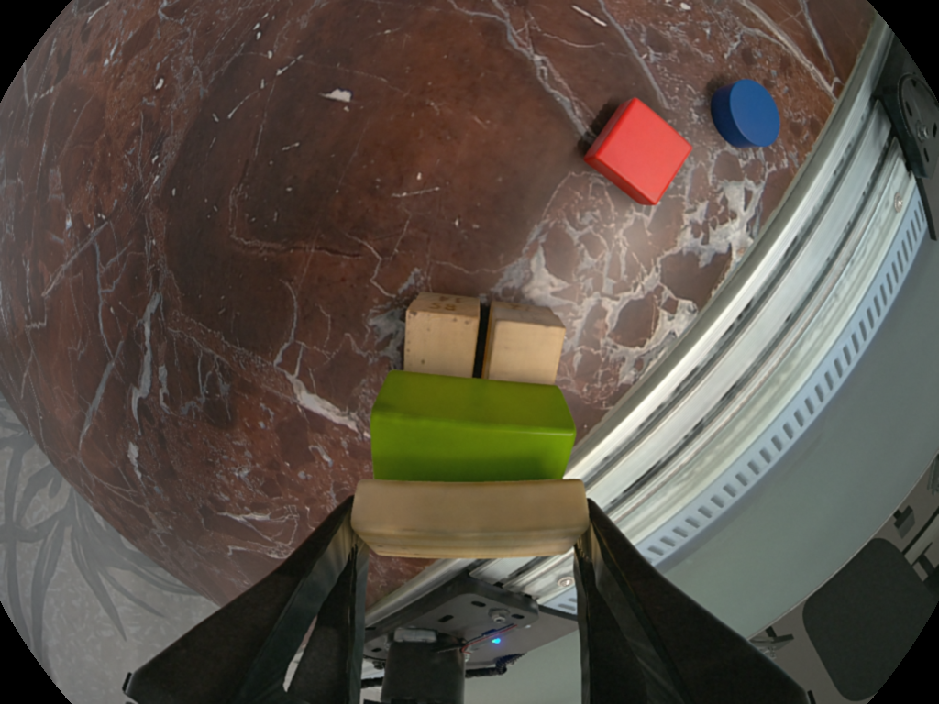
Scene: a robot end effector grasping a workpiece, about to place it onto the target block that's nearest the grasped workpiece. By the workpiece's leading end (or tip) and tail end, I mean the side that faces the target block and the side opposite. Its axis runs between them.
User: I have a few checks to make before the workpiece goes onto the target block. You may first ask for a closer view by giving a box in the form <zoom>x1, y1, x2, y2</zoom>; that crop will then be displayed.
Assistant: <zoom>270, 280, 660, 670</zoom>
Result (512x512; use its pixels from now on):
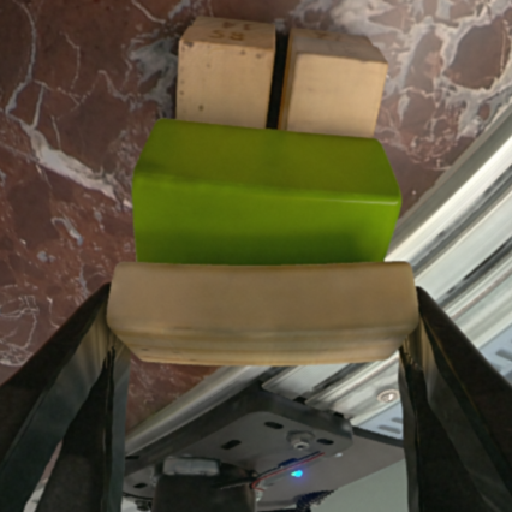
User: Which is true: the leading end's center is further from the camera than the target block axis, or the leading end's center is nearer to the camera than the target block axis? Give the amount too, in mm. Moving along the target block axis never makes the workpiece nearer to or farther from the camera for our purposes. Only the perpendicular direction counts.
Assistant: further, 6.6 mm
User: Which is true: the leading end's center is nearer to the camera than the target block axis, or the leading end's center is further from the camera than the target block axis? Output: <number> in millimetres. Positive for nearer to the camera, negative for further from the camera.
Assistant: -6.6
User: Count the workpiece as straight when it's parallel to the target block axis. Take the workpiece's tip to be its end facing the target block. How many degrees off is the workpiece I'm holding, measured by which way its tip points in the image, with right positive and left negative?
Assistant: -2°
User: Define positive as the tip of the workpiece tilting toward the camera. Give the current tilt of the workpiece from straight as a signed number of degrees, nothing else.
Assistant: 22
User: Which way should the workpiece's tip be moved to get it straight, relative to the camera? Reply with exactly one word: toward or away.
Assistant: away
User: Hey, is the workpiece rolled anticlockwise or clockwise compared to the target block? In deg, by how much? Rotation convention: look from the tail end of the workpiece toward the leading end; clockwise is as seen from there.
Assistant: anticlockwise, 6 deg
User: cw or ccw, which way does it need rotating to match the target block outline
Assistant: cw
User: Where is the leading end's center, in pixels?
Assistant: (263, 290)
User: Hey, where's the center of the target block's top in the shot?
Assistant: (262, 242)
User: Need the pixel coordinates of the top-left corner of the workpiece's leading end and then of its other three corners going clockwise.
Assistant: (114, 258), (412, 257), (384, 307), (145, 307)
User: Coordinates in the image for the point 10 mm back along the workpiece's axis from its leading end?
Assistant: (263, 332)
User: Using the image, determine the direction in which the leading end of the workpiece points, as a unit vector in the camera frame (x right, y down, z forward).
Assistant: [0.01, -0.70, 0.71]
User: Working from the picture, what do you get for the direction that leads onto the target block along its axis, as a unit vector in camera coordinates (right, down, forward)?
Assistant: [0.03, -0.39, 0.92]
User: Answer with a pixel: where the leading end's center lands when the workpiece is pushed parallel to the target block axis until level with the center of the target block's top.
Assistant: (264, 263)
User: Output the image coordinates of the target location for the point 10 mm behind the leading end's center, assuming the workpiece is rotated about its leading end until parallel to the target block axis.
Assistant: (262, 324)
